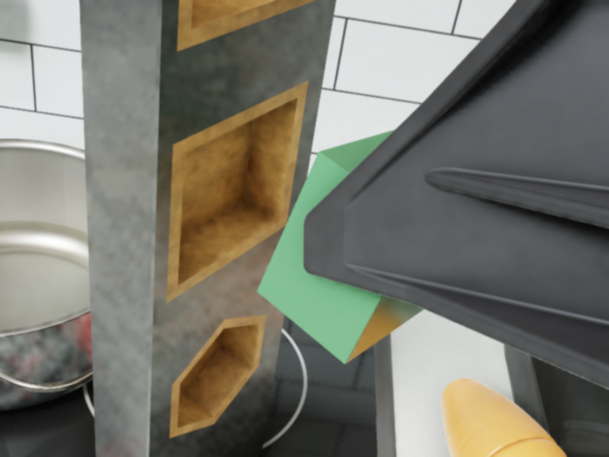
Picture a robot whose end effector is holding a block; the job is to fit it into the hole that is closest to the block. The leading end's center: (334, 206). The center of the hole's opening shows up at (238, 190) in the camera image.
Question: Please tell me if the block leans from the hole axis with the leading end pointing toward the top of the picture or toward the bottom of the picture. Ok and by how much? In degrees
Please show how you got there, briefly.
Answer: Leading end at (334, 206)
10 mm back along its center line: (367, 230)
If it were straight, that would be at (369, 226)
The difference has a component of 5.0 px toward the bottom of the picture
At about 4.45 px/mm, that's 5.0 / 4.45 = 1.1 mm
Its tail end leans asin(1.1 / 10) = 6° that way, so its leading end points toward the top of the picture
Answer: 6 degrees up
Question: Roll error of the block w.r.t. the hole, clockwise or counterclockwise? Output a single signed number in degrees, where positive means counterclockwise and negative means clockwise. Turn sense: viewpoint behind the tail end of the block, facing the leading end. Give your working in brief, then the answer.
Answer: Across its leading end, its midline runs from (304, 268) to (366, 137)
Matched to the hole, that would run from (314, 262) to (356, 141)
So it's rolled about 12° clockwise
Answer: -12
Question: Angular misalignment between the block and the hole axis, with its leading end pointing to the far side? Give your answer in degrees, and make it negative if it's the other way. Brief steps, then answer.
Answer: Leading end at (334, 206)
10 mm back along its center line: (367, 230)
If it were straight, that would be at (369, 226)
The difference has a component of 1.0 px to the far side
At about 1.63 px/mm, that's 1.0 / 1.63 = 0.6 mm
Its tail end leans asin(0.6 / 10) = 3° that way, so its leading end points to the near side
Answer: -3
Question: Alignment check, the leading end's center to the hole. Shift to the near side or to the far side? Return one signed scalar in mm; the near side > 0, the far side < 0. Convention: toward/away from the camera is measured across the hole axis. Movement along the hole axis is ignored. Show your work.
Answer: Leading end at (334, 206), hole at (238, 190)
Gap along the axis ≈ 26.5 mm
Pushed straight in, it lands at (247, 157)
Its miss has a component of 8.5 px to the near side
Scale that way ≈ 2.1 px/mm
Offset = 8.5 / 2.1 = 4.0 mm
Answer: -4.0
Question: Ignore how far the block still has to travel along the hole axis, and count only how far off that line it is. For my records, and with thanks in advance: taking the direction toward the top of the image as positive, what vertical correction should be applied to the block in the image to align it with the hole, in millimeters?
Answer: -8.4 mm
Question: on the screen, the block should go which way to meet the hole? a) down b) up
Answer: a
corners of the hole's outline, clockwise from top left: (184, 152), (297, 97), (279, 220), (177, 285)
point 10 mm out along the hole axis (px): (268, 209)
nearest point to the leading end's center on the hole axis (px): (322, 240)
